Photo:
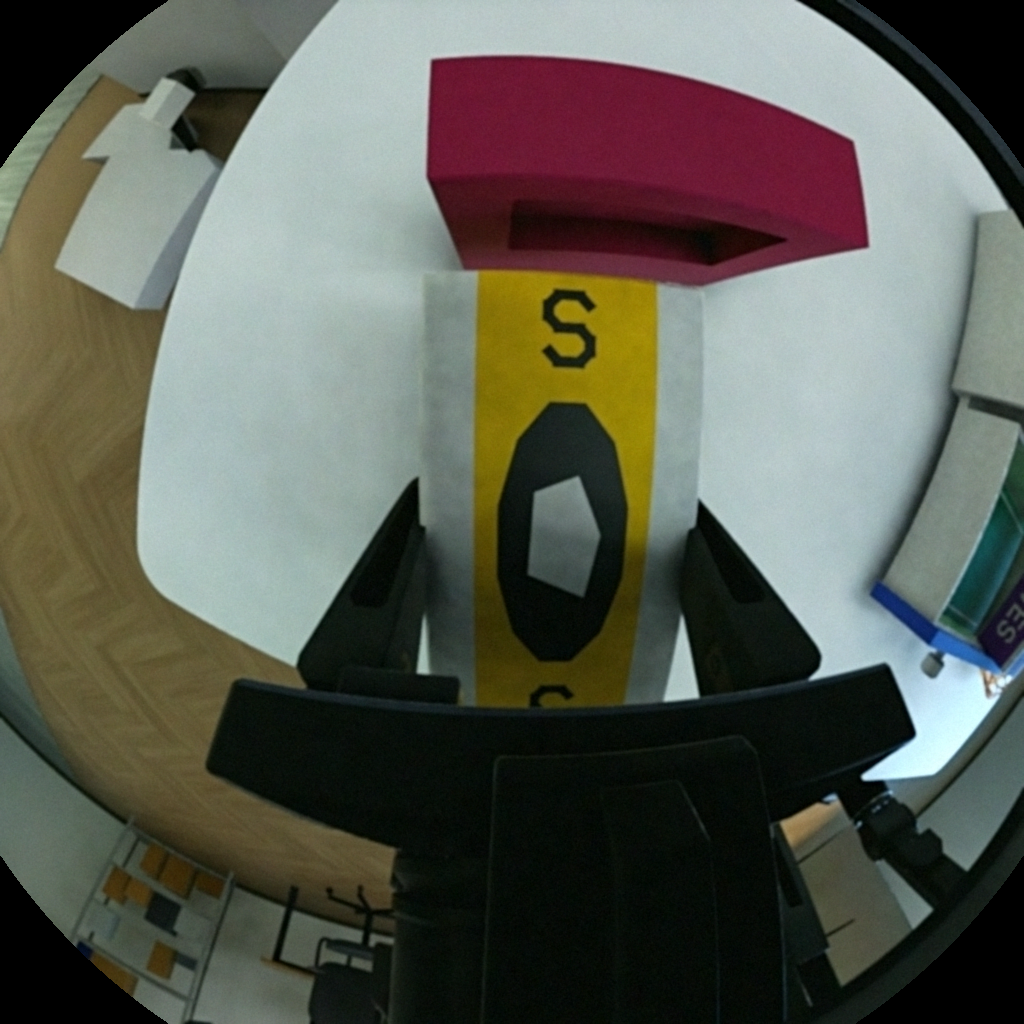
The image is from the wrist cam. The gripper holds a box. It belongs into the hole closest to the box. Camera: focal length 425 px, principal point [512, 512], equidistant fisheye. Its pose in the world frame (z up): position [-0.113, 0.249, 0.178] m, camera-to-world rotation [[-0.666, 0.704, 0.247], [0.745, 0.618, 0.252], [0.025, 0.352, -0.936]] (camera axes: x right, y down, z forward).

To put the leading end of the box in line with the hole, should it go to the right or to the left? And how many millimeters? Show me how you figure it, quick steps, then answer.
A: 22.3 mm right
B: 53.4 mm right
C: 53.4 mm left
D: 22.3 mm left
Leading end at [559, 297], hole at [637, 236]
Gap along the axis ≈ 19.2 mm
Pushed straight in, it lands at [558, 233]
Its miss has a component of 79.3 px to the left
Scale that way ≈ 3.56 px/mm
Offset = 79.3 / 3.56 = 22.3 mm
So: A
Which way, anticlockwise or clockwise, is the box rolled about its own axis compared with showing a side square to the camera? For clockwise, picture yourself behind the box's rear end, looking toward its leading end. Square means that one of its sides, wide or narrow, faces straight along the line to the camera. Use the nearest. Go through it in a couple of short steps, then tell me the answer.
Across its leading end, its midline runs from [438, 296] to [674, 308]
Square to the camera, that would run from [440, 299] to [678, 305]
So it's rolled about 6° clockwise
So: Clockwise
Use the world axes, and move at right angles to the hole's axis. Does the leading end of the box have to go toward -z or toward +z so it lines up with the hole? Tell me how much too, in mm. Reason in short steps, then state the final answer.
Move to the right ≈ 22.3 mm, along [-0.66, 0.72, 0.22]
Move further from the camera ≈ 1.8 mm, along [-0.15, 0.17, -0.97]
z: 22.3 × 0.22 + 1.8 × -0.97 = 3.2 mm
So: 3.2 mm +z
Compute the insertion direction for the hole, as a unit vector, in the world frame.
[-0.73, -0.68, 0.00]
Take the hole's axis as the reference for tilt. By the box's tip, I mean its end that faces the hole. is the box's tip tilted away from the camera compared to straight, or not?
yes
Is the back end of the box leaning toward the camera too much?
Yes
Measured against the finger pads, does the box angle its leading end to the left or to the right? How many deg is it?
0°
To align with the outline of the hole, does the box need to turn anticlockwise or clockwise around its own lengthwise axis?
Clockwise
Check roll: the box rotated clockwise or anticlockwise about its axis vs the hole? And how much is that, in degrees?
2° anticlockwise
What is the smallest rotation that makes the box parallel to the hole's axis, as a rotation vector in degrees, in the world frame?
[-6, 6, 2]
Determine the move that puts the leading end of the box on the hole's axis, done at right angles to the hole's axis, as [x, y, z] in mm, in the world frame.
[-15.0, 16.2, 3.2]
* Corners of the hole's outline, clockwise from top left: [512, 199], [790, 240], [710, 266], [507, 250]
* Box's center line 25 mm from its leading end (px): [558, 383]
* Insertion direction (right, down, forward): [-0.02, -0.94, -0.35]
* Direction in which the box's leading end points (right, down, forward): [0.02, -0.98, -0.21]
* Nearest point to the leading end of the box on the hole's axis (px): [639, 299]
